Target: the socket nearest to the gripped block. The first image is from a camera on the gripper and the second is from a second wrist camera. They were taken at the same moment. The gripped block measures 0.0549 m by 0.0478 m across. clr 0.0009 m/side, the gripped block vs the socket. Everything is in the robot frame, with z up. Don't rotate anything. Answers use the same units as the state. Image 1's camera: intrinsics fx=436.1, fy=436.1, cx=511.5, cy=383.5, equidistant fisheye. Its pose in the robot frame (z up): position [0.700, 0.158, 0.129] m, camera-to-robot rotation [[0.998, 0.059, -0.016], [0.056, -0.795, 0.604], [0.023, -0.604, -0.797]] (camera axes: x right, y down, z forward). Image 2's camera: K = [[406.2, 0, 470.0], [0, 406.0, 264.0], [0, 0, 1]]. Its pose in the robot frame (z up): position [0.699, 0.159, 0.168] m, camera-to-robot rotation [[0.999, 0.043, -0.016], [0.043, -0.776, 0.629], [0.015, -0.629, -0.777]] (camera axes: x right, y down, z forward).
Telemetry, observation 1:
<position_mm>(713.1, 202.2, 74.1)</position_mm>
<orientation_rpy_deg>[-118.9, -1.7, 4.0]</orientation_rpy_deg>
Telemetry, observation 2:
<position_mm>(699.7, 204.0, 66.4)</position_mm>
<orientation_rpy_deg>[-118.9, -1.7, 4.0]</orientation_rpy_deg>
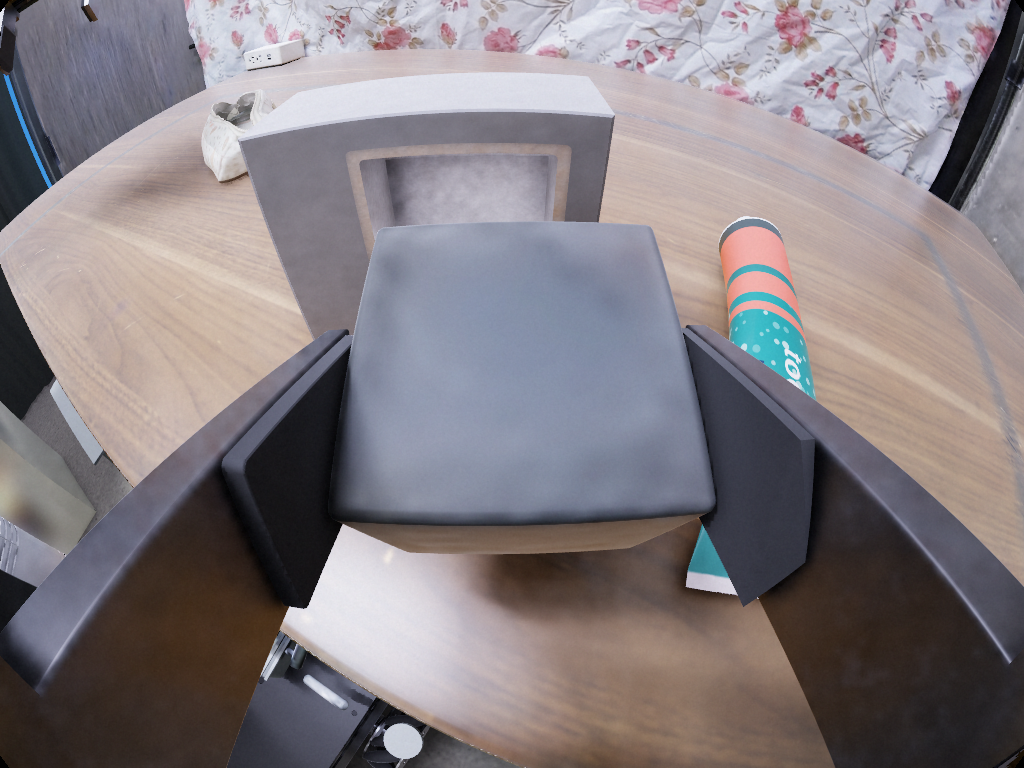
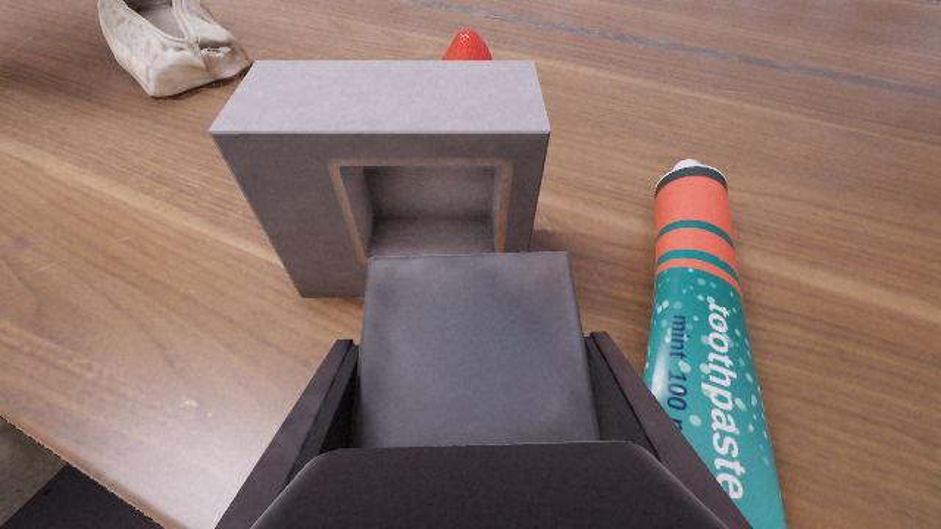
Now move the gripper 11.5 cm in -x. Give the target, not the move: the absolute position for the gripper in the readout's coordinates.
(584.7, 204.0, 66.4)
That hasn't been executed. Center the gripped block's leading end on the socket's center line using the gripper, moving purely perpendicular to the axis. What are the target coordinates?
(683.2, 203.0, 60.9)
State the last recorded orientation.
[-118.9, -1.7, 4.0]
